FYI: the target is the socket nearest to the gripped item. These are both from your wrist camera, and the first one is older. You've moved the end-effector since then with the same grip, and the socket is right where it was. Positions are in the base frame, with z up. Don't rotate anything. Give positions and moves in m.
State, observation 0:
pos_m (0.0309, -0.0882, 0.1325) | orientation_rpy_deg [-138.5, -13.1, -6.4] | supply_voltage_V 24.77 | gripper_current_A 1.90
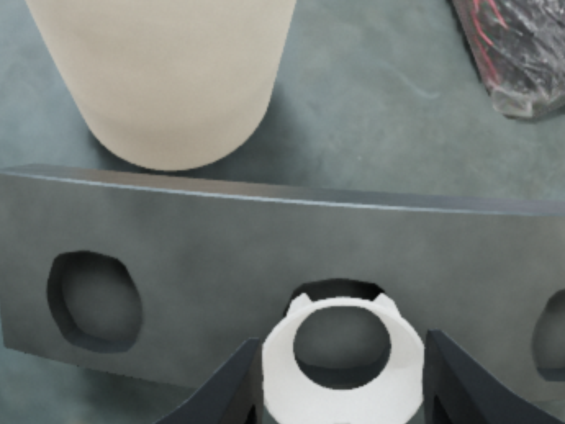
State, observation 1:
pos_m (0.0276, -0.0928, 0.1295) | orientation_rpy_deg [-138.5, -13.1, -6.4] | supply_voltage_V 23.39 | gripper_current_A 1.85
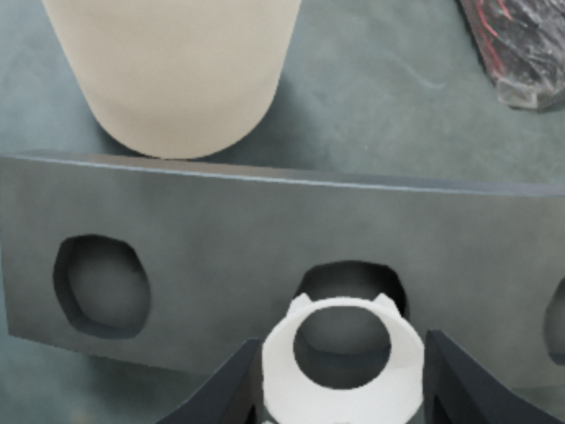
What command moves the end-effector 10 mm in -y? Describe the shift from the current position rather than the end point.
(0.0000, -0.0100, 0.0000)
